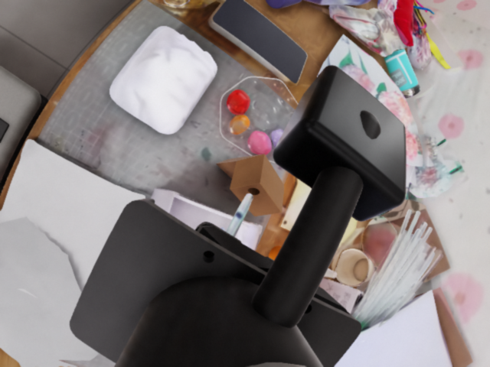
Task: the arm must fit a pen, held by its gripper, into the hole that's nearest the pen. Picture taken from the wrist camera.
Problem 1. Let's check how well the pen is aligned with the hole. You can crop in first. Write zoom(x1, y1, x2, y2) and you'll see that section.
zoom(200, 160, 300, 260)
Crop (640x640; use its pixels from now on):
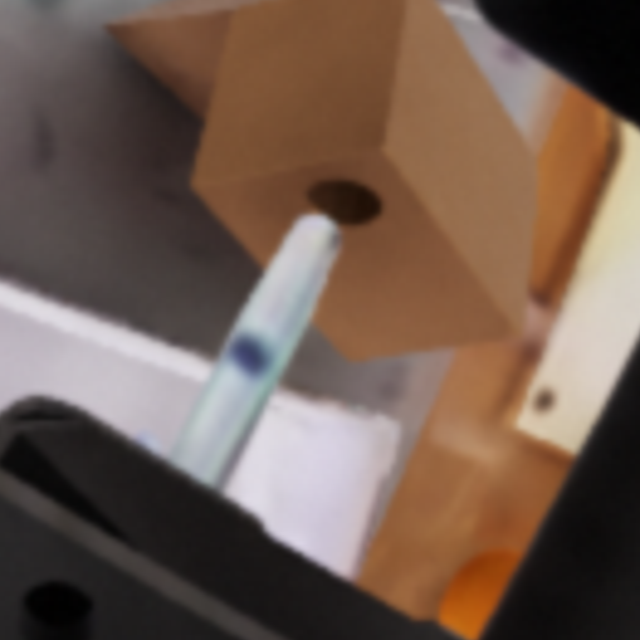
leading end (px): x=322, y=224
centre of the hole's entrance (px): x=342, y=202
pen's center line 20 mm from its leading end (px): x=266, y=335
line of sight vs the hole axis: 55°
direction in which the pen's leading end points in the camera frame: [0.38, -0.69, 0.61]
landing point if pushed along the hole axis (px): x=330, y=182

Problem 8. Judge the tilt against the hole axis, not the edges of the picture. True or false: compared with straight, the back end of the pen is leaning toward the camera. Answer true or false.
true

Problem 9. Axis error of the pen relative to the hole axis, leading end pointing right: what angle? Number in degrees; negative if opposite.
+13

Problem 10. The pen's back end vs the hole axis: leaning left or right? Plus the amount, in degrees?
left, 13°

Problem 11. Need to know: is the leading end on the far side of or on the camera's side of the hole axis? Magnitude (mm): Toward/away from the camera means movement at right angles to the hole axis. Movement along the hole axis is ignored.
camera's side, 4.3 mm
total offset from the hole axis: 4.9 mm
